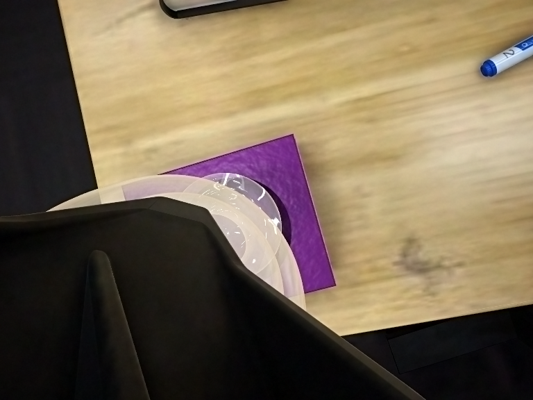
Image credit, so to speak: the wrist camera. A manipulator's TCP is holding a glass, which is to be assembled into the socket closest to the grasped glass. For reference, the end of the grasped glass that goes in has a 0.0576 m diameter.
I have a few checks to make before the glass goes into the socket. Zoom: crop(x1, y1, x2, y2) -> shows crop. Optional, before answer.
crop(120, 60, 360, 300)
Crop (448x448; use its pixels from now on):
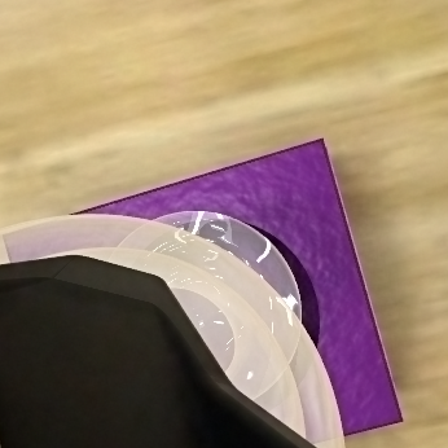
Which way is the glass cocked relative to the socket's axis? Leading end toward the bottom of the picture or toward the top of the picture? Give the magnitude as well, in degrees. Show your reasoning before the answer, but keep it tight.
Leading end at (199, 311)
10 mm back along its center line: (192, 322)
If it were straight, that would be at (191, 315)
The difference has a component of 7.5 px toward the bottom of the picture
At about 3.73 px/mm, that's 7.5 / 3.73 = 2.0 mm
Its back end leans asin(2.0 / 10) = 12° that way, so its leading end points toward the top of the picture
Answer: 12° up
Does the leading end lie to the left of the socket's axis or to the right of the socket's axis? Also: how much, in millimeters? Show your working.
Leading end at (199, 311), socket at (216, 321)
Gap along the axis ≈ 8.5 mm
Pushed straight in, it lands at (206, 308)
Its miss has a component of 10.4 px left
Scale that way ≈ 3.38 px/mm
Offset = 10.4 / 3.38 = 3.1 mm
Answer: 3.1 mm left
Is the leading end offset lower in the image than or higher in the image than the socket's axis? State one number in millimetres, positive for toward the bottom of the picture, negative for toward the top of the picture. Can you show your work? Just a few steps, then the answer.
Leading end at (199, 311), socket at (216, 321)
Gap along the axis ≈ 8.5 mm
Pushed straight in, it lands at (206, 308)
Its miss has a component of 12.9 px toward the top of the picture
Scale that way ≈ 3.42 px/mm
Offset = 12.9 / 3.42 = 3.8 mm
Answer: -3.8
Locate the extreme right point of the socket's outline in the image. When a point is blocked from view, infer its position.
(319, 323)
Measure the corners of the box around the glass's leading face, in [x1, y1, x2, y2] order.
[100, 210, 301, 406]
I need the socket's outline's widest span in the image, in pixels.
207
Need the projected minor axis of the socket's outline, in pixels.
201
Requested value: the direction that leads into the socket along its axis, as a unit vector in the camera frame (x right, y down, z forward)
[0.12, -0.03, 0.99]
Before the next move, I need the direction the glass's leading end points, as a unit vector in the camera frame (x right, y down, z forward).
[0.11, -0.23, 0.97]
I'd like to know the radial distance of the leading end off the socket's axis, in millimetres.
4.9
